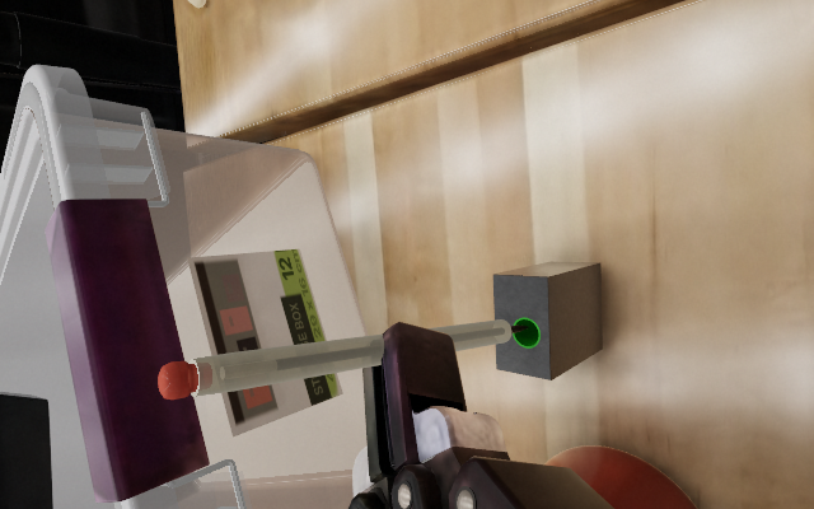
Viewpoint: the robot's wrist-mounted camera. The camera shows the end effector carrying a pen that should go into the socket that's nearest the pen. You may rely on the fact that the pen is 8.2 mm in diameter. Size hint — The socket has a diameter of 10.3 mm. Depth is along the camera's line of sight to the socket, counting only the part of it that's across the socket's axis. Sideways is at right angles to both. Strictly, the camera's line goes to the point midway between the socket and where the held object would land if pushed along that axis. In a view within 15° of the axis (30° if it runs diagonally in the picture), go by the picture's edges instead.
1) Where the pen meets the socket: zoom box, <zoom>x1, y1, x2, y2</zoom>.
<zoom>460, 260, 590, 390</zoom>
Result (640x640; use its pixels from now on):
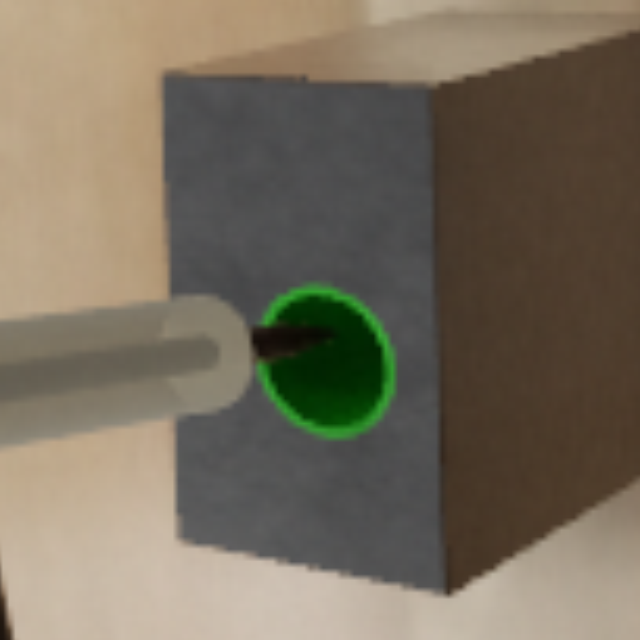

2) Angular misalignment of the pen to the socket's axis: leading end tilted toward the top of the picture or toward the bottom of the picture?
down

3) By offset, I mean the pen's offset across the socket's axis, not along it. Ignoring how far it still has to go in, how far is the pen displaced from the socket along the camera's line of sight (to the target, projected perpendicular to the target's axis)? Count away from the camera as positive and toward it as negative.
-1.8 mm

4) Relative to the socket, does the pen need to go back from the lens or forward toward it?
Back from the lens, 1.8 mm.

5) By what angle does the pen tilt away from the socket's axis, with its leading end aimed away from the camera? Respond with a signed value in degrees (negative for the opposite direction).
-2

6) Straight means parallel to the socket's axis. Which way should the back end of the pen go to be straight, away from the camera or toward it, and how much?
Toward the camera, 2 degrees.

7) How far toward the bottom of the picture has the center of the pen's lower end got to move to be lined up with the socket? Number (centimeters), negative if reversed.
0.17
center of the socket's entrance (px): (324, 361)
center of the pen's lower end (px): (332, 333)
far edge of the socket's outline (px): (271, 383)
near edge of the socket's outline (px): (379, 339)
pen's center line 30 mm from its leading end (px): (79, 371)
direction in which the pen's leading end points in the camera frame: [0.74, 0.02, 0.68]

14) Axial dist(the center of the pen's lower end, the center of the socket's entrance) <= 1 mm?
yes
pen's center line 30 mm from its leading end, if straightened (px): (110, 423)
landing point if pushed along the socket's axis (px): (333, 332)
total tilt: 8°
